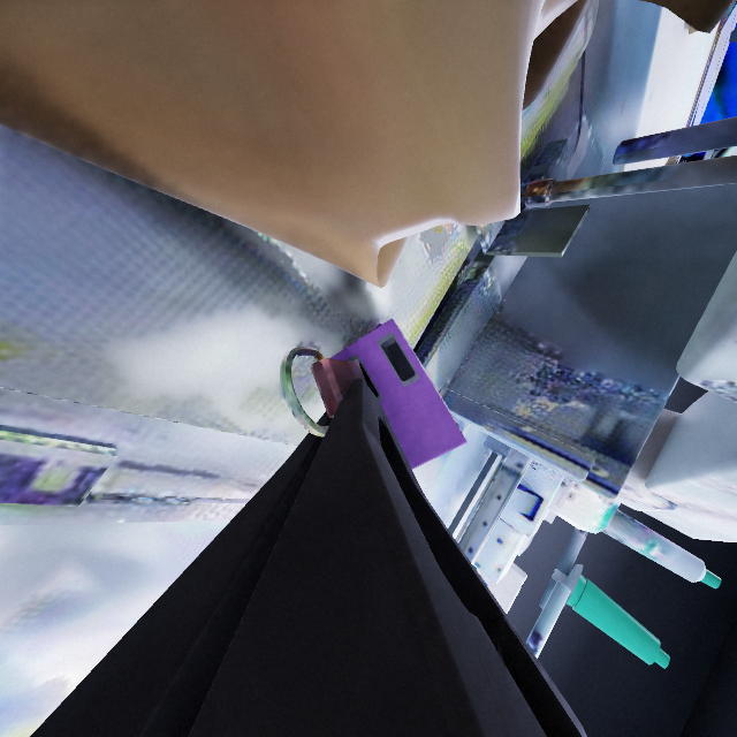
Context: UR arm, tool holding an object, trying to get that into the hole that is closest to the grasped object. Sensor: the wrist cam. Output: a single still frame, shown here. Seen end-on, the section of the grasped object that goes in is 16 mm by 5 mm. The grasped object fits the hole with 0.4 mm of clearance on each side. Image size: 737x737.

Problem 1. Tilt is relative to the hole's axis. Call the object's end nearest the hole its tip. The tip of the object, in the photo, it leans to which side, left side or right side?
right
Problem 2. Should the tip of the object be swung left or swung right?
It should be swung left.
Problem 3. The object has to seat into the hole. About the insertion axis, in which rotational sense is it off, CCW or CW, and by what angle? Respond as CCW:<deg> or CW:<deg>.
CW:8
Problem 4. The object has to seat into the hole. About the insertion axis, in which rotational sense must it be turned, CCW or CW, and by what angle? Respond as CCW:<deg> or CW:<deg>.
CCW:8
